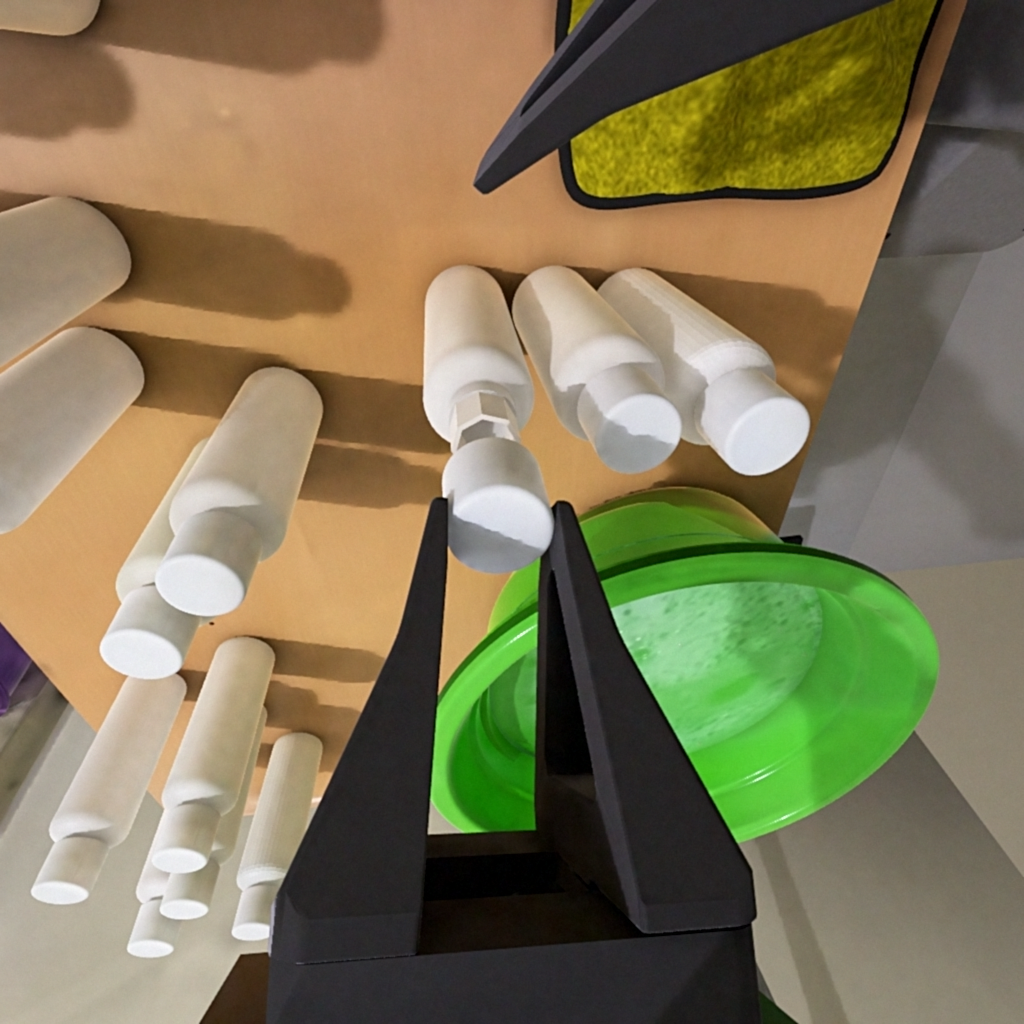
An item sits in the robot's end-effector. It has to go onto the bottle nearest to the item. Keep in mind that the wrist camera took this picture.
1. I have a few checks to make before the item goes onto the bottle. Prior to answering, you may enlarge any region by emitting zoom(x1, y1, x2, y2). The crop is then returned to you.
zoom(350, 360, 570, 580)
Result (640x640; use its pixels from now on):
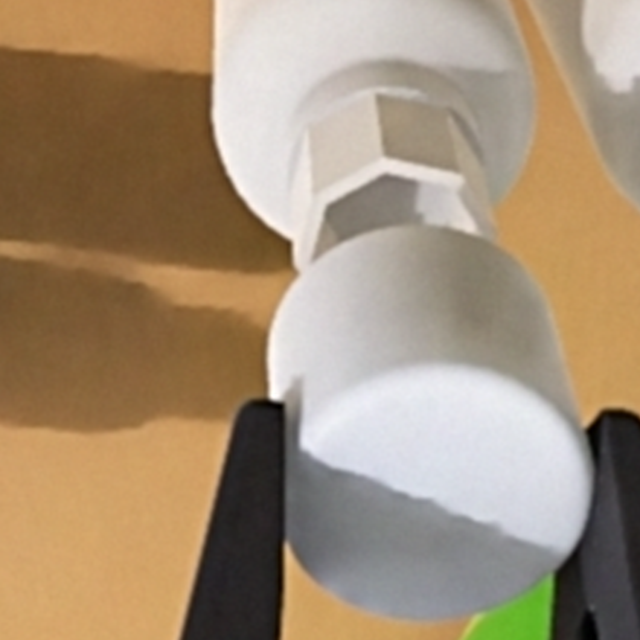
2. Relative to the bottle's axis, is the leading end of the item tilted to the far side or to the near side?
Far side
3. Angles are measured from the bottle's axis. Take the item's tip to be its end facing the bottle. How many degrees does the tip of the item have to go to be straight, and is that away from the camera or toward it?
2°, toward the camera
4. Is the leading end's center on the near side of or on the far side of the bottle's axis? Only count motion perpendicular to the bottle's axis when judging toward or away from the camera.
Near side
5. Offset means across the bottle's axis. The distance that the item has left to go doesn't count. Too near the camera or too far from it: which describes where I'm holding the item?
Too near the camera.
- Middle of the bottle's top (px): (397, 250)
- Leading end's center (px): (413, 349)
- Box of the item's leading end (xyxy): [268, 221, 554, 465]
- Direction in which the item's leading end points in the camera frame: [-0.12, -0.58, 0.81]
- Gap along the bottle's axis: 19.8 mm
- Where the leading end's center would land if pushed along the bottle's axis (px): (395, 236)
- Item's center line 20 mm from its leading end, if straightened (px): (435, 493)
